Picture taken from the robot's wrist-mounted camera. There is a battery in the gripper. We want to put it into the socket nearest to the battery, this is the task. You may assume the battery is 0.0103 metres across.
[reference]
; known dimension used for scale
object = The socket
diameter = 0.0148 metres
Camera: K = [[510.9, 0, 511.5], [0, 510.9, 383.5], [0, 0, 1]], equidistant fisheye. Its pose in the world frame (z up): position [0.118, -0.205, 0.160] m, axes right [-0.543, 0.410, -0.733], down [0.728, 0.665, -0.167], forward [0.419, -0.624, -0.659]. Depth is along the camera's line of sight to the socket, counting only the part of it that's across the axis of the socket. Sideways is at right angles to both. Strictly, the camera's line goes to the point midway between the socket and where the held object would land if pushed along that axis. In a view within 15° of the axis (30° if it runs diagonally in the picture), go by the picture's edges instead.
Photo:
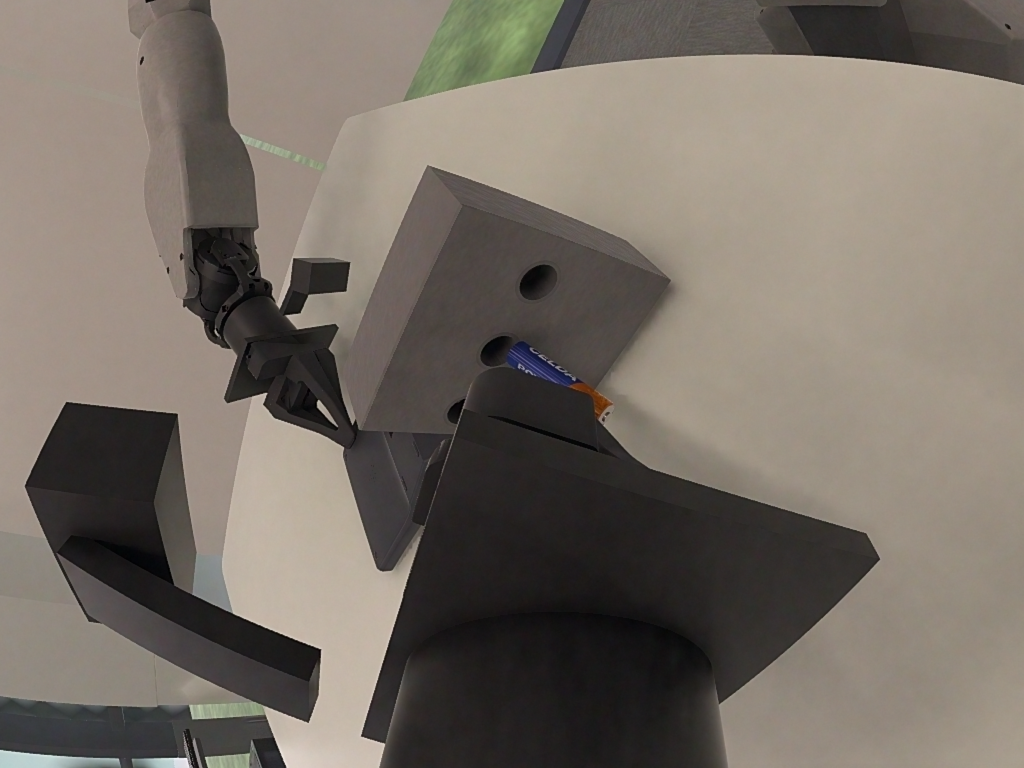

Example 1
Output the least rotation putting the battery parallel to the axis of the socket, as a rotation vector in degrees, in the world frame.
[15, 0, -12]
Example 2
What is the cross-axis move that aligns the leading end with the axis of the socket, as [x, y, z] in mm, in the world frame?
[3.4, 0.0, 4.3]
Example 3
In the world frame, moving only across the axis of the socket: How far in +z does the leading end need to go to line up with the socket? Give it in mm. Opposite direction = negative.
+4
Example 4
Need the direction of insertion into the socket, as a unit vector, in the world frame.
[0.00, -1.00, 0.00]
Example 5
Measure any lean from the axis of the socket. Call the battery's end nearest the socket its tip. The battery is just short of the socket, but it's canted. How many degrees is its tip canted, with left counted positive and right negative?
+18°
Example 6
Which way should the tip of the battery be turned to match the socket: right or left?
Right
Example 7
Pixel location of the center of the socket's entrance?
[498, 351]
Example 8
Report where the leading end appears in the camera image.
[515, 352]
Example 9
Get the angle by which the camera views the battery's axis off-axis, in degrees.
58°
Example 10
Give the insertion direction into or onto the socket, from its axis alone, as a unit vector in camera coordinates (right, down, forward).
[-0.41, -0.67, 0.62]
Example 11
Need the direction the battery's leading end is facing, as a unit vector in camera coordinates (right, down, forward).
[-0.69, -0.52, 0.51]
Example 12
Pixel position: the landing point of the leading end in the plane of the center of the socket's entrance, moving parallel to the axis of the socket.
[512, 347]
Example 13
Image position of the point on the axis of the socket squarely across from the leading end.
[501, 356]
